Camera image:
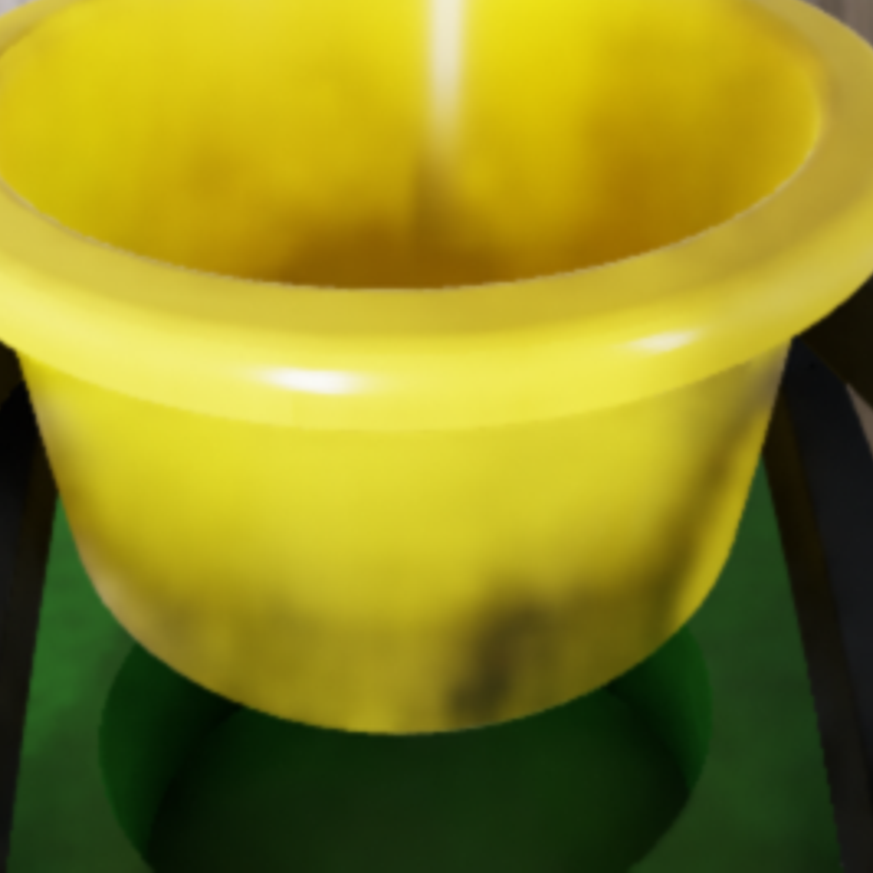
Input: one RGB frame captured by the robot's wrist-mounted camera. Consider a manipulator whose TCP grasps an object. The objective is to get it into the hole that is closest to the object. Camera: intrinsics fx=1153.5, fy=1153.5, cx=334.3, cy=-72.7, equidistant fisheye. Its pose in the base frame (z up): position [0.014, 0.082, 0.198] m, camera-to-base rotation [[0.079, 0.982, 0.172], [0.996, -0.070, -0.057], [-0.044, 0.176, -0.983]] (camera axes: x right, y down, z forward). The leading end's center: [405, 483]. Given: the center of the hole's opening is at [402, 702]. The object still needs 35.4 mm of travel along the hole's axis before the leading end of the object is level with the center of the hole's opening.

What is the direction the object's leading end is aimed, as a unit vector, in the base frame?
[1.00, -0.05, -0.08]
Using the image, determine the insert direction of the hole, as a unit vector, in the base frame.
[1.00, 0.03, 0.00]
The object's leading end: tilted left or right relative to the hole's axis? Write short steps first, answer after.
Leading end at [405, 483]
30 mm back along its center line: [403, 237]
If it were straight, that would be at [376, 227]
The difference has a component of 24.2 px right
At about 11.01 px/mm, that's 24.2 / 11.01 = 2.2 mm
Its tail end leans asin(2.2 / 30) = 4° that way, so its leading end points left
So: left
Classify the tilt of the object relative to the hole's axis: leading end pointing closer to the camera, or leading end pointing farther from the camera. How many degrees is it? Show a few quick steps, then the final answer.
Leading end at [405, 483]
30 mm back along its center line: [403, 237]
If it were straight, that would be at [376, 227]
The difference has a component of 11.6 px closer to the camera
At about 4.63 px/mm, that's 11.6 / 4.63 = 2.5 mm
Its tail end leans asin(2.5 / 30) = 5° that way, so its leading end points farther from the camera
So: 5° farther
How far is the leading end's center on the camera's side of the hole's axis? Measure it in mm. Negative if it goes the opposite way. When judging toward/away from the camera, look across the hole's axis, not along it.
0.8
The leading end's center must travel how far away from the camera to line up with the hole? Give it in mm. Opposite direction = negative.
0.8
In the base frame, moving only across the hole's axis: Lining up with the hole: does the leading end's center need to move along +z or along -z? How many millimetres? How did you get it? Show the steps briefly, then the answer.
Move right ≈ -3.1 mm, along [-0.03, 1.00, -0.07]
Move farther from the camera ≈ 0.8 mm, along [0.00, -0.07, -1.00]
z: -3.1 × -0.07 + 0.8 × -1.0 = -0.6 mm
So: 0.6 mm -z
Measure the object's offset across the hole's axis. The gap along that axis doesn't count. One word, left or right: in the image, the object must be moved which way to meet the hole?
left
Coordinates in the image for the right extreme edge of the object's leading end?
[716, 449]
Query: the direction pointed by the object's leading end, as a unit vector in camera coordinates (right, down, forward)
[0.04, 0.97, 0.25]
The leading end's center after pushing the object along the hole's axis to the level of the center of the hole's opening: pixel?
[429, 703]
